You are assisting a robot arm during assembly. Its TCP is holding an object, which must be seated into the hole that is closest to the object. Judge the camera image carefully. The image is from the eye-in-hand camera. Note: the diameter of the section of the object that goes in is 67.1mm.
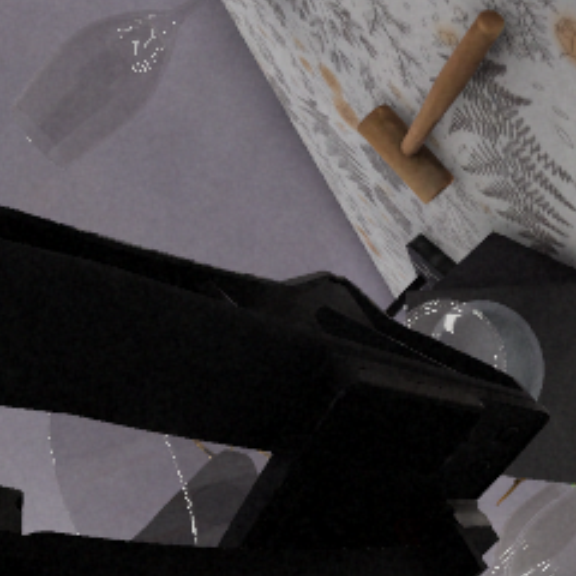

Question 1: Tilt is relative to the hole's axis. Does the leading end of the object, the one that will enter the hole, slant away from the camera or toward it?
away
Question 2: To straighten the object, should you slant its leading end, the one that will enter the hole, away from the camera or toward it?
toward
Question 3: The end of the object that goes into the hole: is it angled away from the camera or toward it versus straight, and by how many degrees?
Away from the camera, 9°
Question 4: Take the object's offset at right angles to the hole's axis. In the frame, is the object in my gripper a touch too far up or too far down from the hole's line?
up
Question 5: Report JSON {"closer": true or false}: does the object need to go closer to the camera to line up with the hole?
{"closer": false}
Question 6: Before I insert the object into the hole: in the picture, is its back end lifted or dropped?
Dropped
